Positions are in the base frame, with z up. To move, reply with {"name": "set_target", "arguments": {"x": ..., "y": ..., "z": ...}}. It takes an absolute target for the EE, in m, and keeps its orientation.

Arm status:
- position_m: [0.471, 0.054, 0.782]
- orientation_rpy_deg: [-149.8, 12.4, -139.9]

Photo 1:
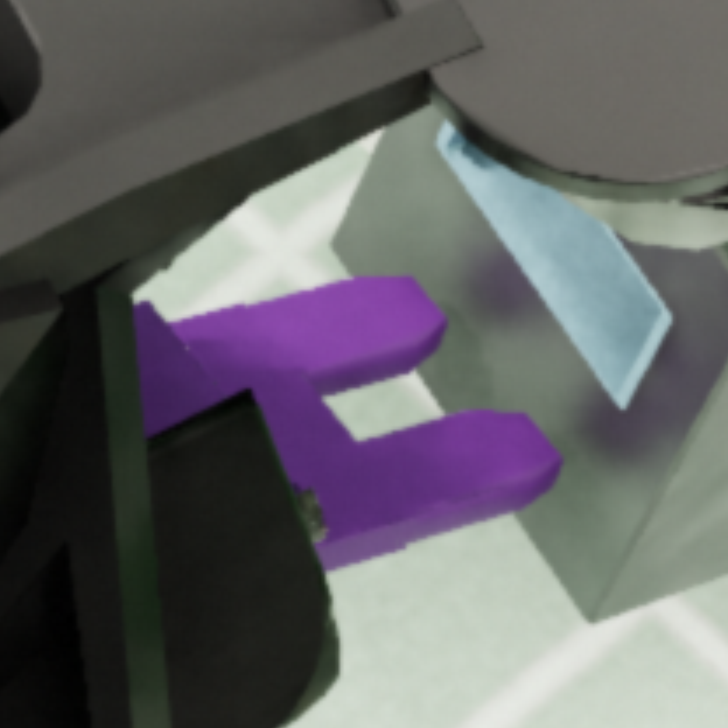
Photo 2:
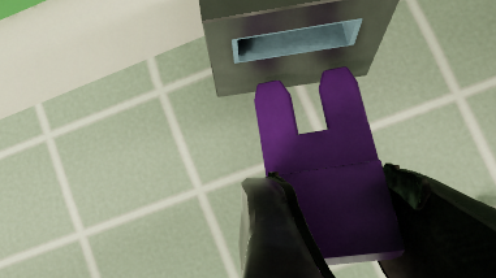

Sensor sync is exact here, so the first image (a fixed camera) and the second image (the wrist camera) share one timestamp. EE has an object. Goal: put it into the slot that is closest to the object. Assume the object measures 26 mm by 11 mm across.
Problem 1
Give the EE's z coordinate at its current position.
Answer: 0.782
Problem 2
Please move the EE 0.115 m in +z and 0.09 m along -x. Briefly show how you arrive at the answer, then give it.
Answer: Now at [0.471, 0.054, 0.782]
Move by [-0.090, 0.000, 0.115]
x: 0.471 - 0.090 = 0.381
y: 0.054 + 0.000 = 0.054
z: 0.782 + 0.115 = 0.897
Answer: {"name": "set_target", "arguments": {"x": 0.381, "y": 0.054, "z": 0.897}}
